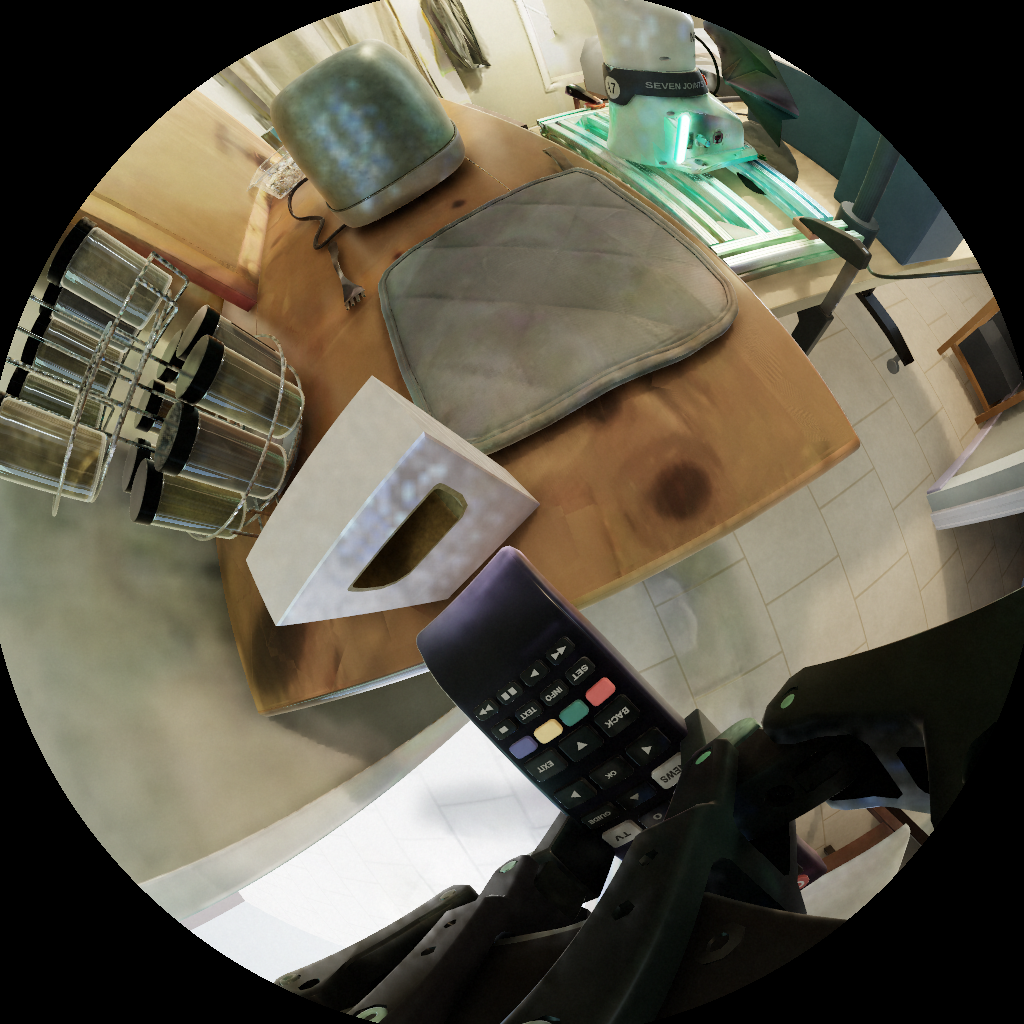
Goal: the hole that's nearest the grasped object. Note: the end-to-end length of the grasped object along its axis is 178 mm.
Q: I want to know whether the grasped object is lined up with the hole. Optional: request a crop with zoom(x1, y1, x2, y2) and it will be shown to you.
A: zoom(390, 400, 880, 890)
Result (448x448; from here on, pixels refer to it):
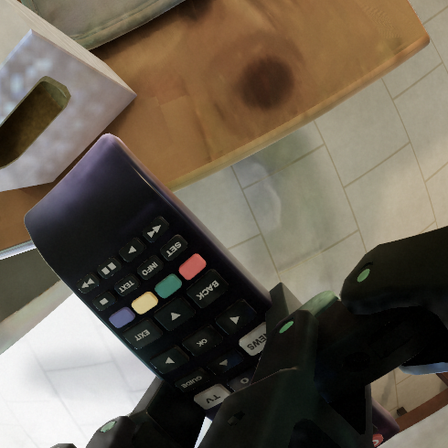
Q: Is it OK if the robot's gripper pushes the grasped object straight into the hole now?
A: Not yet. Shift the grasped object 3.5 mm left and 2.2 mm farther from the camera. Then guide it straight in.
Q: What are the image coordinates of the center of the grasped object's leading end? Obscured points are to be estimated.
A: (68, 174)
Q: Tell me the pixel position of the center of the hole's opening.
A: (21, 131)
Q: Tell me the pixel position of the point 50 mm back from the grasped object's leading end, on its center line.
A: (168, 285)
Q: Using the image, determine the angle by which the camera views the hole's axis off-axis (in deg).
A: 66 degrees
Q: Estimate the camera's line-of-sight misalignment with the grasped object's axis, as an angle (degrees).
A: 77 degrees
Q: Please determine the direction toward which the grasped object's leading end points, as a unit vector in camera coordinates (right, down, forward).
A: [-0.66, -0.69, 0.30]
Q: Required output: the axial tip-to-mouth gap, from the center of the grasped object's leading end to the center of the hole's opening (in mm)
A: 24.1 mm
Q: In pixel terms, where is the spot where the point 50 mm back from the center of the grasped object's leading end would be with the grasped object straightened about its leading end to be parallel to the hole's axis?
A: (168, 285)
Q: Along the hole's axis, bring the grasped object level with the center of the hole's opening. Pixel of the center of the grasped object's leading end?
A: (26, 123)
